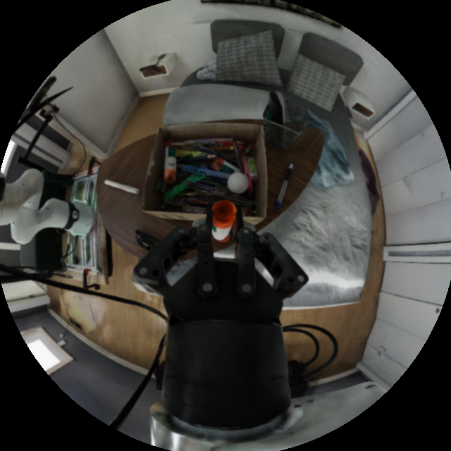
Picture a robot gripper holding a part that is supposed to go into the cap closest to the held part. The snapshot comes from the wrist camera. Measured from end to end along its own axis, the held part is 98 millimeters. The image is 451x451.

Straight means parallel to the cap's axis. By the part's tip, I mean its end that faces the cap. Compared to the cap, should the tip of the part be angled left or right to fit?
Right.
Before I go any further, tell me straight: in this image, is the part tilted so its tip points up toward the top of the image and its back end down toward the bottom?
No
